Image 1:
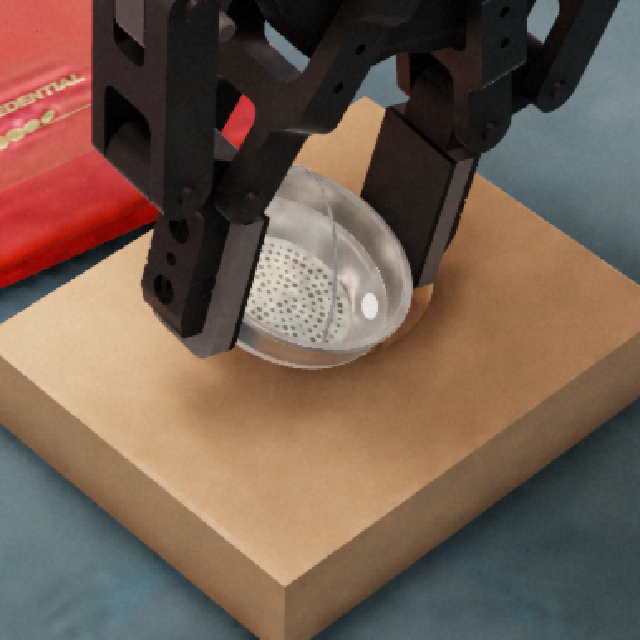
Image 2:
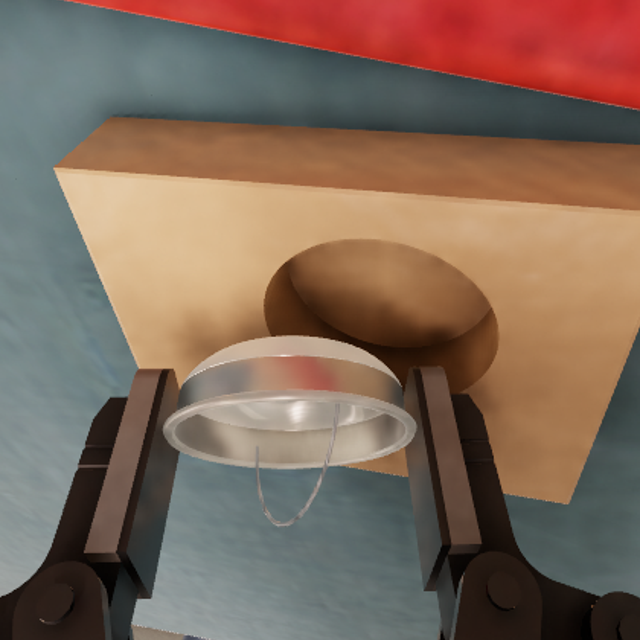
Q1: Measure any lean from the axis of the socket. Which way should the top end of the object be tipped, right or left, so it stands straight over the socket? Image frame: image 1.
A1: It should be tipped left.
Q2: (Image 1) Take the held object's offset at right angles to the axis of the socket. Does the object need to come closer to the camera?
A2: No.
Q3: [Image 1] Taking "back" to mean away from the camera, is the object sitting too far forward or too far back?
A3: too far forward
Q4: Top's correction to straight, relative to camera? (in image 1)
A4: 4° away from the camera.
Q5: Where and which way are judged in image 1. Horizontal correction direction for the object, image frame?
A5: right
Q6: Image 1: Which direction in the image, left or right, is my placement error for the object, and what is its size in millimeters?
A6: Left, 8.6 mm
